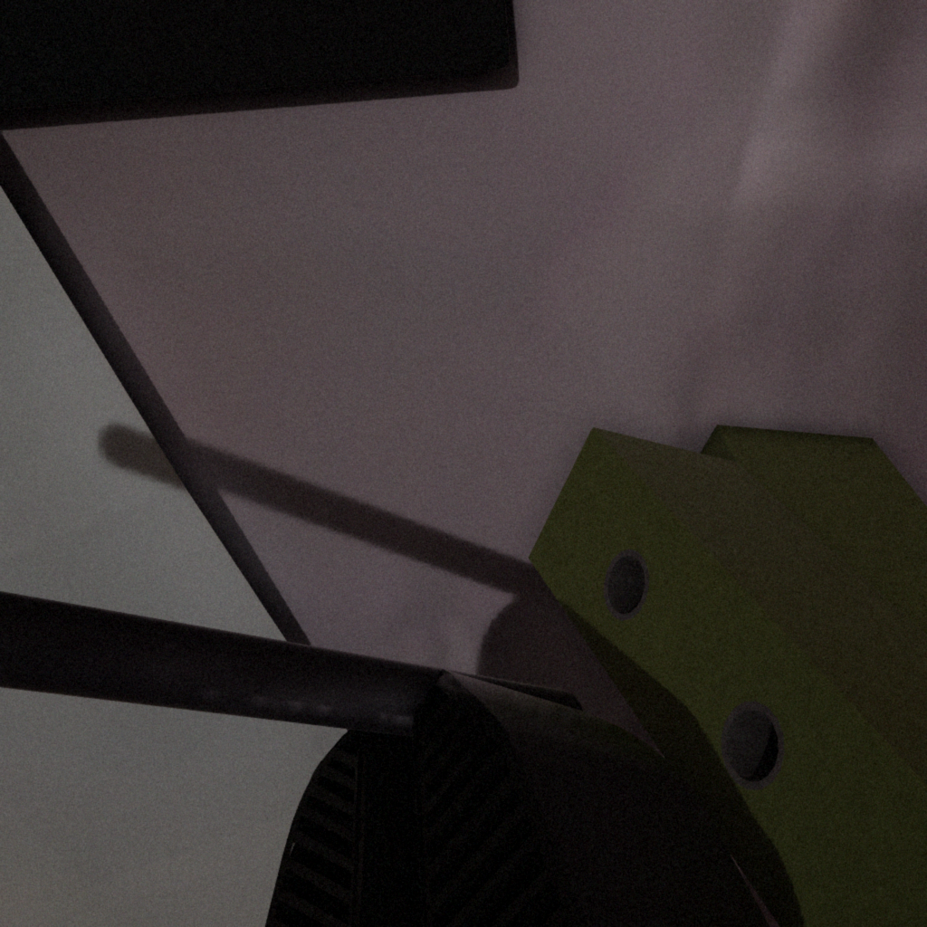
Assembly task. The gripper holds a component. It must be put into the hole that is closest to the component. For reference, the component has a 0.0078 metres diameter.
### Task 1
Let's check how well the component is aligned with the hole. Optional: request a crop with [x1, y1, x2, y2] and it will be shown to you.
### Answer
[510, 550, 870, 910]
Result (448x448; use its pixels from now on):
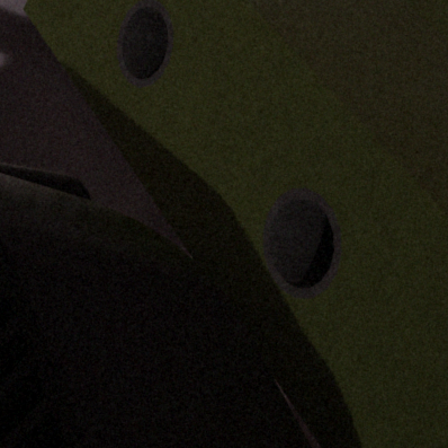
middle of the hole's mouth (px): x=300, y=242
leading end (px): x=69, y=214
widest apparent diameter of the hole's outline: 91 px
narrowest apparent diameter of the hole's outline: 64 px
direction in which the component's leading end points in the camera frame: [0.74, 0.25, 0.62]
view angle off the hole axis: 45 degrees
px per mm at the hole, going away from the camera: 7.0
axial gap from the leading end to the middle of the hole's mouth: 24 mm
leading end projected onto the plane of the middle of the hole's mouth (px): x=245, y=228
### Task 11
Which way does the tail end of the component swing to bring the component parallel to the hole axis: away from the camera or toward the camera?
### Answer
away
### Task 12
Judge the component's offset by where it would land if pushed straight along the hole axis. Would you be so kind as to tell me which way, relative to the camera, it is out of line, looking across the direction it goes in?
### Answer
Away from the camera
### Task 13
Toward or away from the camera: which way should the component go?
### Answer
Toward the camera
